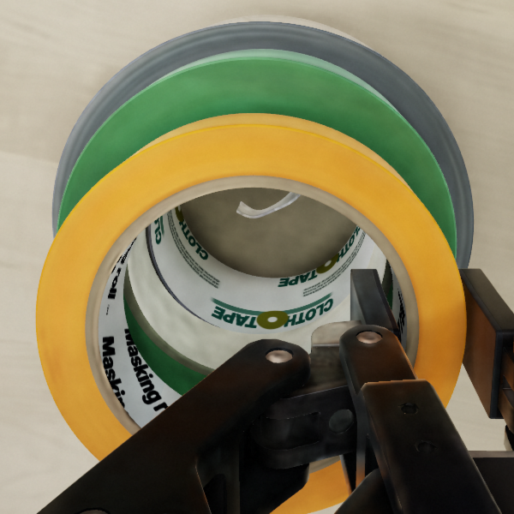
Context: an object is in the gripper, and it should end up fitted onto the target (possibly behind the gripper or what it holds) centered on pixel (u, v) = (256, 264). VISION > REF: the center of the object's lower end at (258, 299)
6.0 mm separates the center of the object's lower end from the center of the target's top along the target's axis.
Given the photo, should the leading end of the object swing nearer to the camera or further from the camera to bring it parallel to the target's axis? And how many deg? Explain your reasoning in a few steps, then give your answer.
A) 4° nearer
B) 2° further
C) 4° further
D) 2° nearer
If it were straight, the object would be seen about 28° from end-on
It's seen about 24° from end-on
Its rear end leans 28 - 24 = 4° nearer to the camera, so its leading end points further from the camera
So: A
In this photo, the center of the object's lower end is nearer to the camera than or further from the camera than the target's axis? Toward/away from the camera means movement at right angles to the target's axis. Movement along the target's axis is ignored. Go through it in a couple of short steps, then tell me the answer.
Leading end at (258, 299), target at (256, 264)
Gap along the axis ≈ 6.0 mm
Pushed straight on, it lands at (259, 290)
Its miss has a component of 25.0 px further from the camera
Scale that way ≈ 3.13 px/mm
Offset = 25.0 / 3.13 = 8.0 mm
So: Further
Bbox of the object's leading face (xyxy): [69, 113, 442, 461]
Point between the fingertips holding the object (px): (416, 303)
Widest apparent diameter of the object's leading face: 374 px
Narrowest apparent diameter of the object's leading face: 346 px
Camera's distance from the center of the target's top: 17.8 cm
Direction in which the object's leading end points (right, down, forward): [-0.01, -0.23, 0.97]
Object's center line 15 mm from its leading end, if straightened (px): (254, 327)
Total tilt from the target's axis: 4°
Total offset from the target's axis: 8.3 mm
